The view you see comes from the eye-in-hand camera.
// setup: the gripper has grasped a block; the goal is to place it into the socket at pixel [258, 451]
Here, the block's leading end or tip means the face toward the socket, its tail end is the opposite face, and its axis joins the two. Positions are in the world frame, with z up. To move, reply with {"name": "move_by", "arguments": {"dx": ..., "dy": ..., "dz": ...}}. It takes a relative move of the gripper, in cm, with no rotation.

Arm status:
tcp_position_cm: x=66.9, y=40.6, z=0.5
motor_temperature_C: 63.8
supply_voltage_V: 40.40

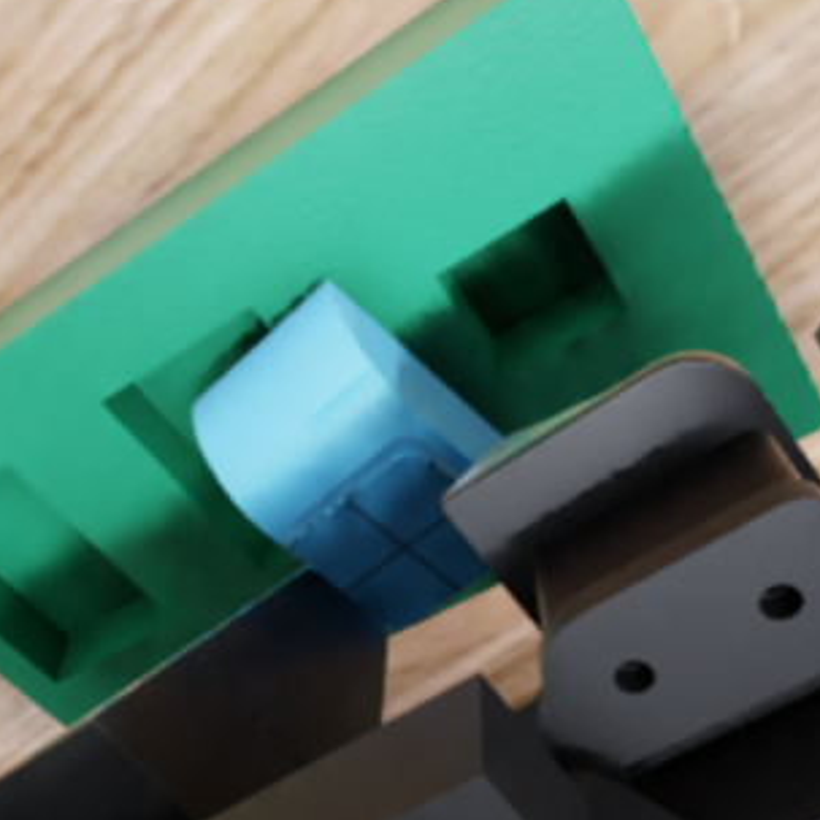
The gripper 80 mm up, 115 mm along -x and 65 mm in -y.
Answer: {"name": "move_by", "arguments": {"dx": -11.5, "dy": -6.5, "dz": 8.0}}

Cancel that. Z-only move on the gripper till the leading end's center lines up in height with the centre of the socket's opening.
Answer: {"name": "move_by", "arguments": {"dx": 0.0, "dy": 0.0, "dz": -1.1}}
